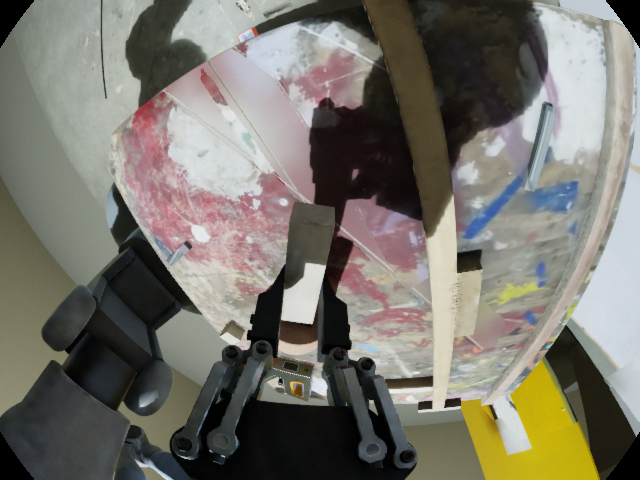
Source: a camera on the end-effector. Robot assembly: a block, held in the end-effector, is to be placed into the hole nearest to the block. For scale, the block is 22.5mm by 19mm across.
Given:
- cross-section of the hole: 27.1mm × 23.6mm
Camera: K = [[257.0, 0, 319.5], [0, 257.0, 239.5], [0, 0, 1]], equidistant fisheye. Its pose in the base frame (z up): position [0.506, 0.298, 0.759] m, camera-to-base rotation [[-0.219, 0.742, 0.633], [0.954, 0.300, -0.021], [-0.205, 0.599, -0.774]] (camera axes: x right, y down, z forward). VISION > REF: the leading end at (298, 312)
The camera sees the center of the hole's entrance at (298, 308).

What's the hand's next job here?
Swing the block's tail end 16 deg closer to the camera, pivoting on its leading end. Twist it 9 deg clockwise, as seen from its tail end. Move the block 4 mm farther from the camera. Then guide it straight in.

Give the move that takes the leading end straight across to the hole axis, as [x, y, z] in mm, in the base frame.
[-0.9, -1.1, -4.3]

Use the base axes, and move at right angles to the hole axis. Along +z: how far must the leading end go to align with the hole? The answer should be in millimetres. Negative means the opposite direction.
-4

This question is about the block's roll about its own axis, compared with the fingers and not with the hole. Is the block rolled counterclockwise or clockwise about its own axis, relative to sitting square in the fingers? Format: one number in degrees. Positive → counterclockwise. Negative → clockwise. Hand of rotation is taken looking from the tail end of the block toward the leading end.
-3

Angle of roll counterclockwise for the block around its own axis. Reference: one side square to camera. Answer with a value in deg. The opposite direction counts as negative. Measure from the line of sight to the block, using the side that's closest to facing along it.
1

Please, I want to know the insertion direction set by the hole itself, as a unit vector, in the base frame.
[0.97, 0.04, -0.22]
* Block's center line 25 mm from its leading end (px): (301, 289)
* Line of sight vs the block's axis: 37 deg
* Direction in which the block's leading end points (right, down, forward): [-0.15, 0.79, 0.59]
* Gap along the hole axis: 4 mm
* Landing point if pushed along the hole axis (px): (297, 313)
